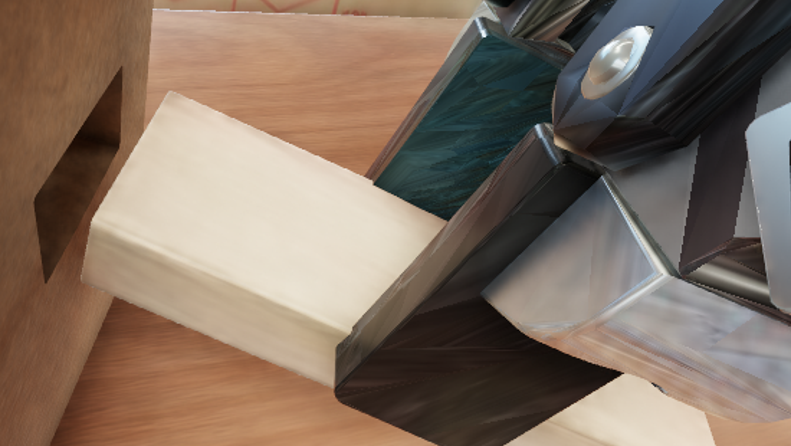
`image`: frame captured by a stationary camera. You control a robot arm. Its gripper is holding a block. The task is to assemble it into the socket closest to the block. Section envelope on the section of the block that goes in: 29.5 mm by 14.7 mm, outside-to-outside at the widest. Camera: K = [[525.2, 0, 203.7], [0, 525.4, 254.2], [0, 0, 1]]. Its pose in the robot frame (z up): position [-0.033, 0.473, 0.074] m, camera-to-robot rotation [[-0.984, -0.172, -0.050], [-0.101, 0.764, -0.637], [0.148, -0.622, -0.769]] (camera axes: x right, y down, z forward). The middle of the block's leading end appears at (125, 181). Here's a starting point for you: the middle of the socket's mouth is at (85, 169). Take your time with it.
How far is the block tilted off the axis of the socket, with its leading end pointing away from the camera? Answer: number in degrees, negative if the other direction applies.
-5

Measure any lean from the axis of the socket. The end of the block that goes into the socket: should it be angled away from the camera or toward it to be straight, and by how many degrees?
Away from the camera, 5°

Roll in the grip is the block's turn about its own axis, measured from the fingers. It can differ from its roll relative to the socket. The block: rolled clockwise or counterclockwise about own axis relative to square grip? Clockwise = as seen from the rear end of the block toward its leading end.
counterclockwise

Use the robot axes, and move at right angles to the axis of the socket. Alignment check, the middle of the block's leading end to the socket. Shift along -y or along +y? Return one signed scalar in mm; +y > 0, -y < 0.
-0.3

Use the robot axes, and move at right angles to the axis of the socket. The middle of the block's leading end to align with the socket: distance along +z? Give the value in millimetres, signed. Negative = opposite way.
-0.2

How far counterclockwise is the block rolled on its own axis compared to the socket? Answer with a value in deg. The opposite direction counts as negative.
2

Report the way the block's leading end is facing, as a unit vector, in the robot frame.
[0.97, -0.17, 0.15]

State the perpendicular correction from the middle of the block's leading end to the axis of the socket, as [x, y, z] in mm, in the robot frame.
[0.0, -0.3, -0.2]

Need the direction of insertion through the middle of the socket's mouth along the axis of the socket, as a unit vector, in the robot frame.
[0.99, -0.13, 0.00]

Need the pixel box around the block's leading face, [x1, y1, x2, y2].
[79, 88, 167, 280]

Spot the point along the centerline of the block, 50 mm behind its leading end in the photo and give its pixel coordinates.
(427, 310)

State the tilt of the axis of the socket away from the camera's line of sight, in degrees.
73°

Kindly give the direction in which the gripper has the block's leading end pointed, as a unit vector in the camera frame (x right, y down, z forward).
[-0.92, -0.39, -0.06]

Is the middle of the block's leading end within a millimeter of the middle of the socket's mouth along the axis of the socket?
no

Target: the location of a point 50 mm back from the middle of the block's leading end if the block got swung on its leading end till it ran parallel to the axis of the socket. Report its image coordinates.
(455, 273)

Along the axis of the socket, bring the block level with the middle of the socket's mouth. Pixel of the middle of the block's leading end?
(85, 169)

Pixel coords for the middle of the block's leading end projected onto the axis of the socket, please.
(125, 180)

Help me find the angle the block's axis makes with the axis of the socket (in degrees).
9°
